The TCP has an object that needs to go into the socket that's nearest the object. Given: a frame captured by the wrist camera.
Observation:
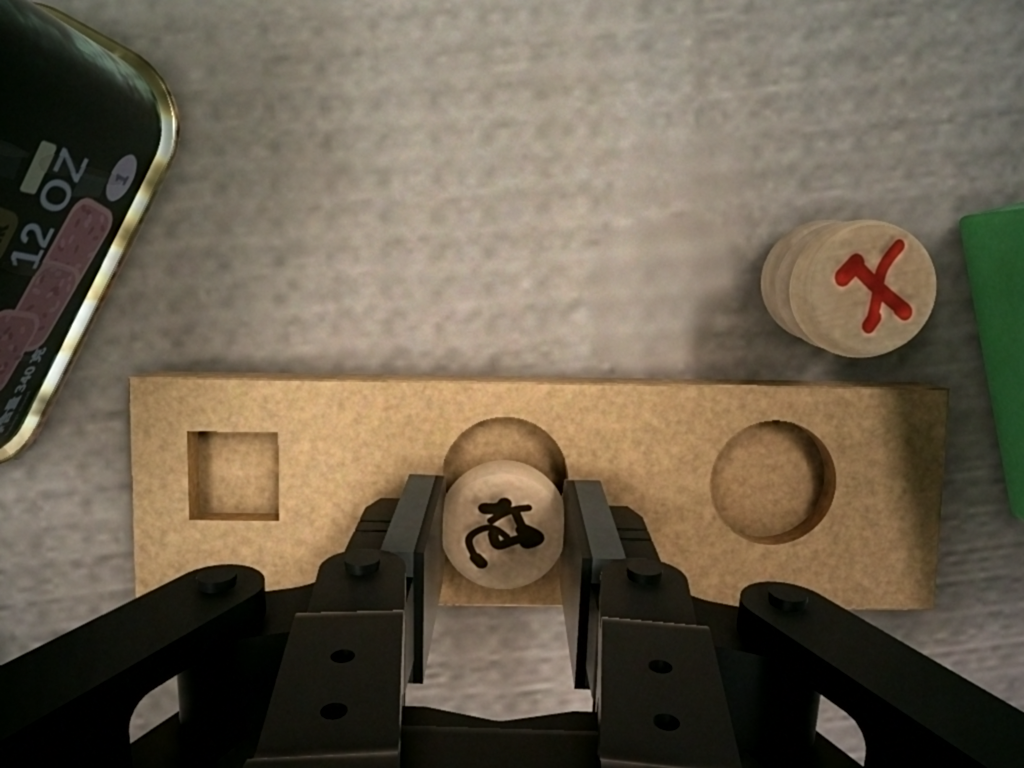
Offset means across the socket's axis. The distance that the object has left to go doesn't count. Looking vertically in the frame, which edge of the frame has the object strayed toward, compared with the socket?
The bottom edge
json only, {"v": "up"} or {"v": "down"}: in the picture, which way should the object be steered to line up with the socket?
{"v": "up"}
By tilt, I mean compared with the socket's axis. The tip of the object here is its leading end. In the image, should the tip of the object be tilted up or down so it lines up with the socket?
down
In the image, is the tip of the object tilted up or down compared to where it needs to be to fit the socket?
up
